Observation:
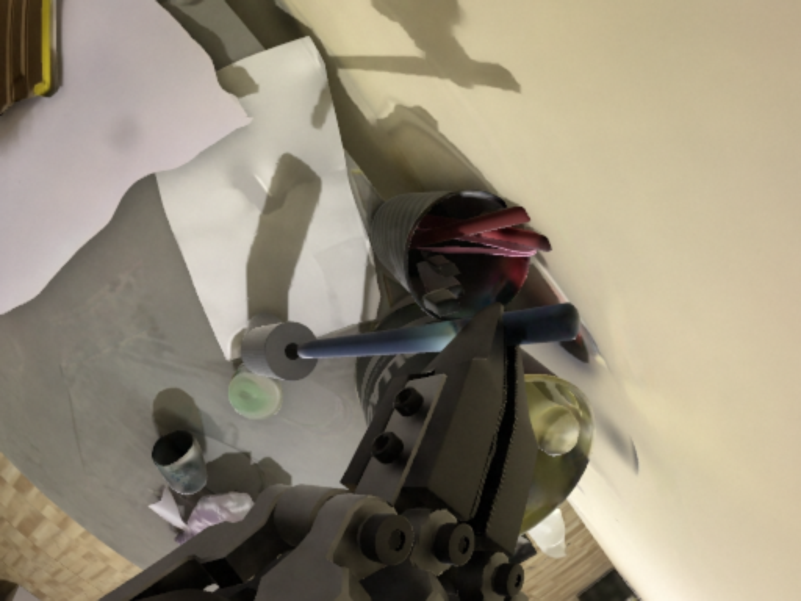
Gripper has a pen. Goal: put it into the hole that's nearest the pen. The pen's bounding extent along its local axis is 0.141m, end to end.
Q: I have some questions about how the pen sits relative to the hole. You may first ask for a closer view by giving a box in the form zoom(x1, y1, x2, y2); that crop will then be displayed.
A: zoom(230, 270, 390, 430)
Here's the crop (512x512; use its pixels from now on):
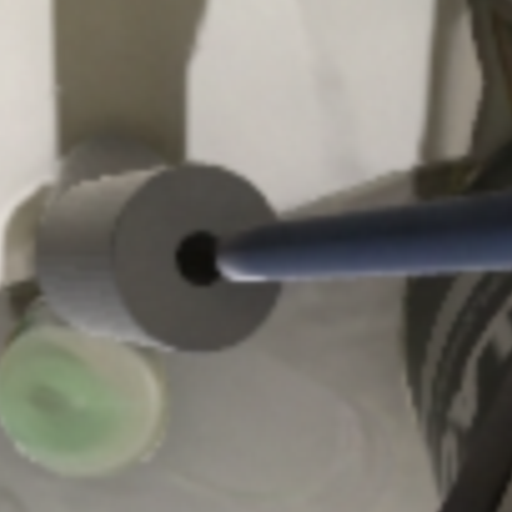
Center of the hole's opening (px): (201, 258)
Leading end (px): (237, 254)
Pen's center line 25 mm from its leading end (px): (310, 247)
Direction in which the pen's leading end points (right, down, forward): [-0.62, 0.14, 0.77]
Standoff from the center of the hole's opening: 20.3 mm
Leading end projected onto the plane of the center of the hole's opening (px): (190, 254)
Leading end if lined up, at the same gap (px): (249, 259)
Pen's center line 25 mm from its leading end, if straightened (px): (308, 254)

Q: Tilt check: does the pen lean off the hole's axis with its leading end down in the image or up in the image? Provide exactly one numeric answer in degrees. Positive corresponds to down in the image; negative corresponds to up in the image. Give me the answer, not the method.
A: 2.0

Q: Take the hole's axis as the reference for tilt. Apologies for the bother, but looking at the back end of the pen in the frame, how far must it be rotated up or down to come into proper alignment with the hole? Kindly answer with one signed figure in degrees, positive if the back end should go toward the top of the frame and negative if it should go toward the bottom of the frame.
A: -2.0°

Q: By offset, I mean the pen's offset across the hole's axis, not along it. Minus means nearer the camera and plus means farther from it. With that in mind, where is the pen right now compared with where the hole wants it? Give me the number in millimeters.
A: -2.1 mm

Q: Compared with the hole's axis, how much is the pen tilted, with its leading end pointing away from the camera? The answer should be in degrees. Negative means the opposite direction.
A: -0.8
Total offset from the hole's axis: 2.2 mm
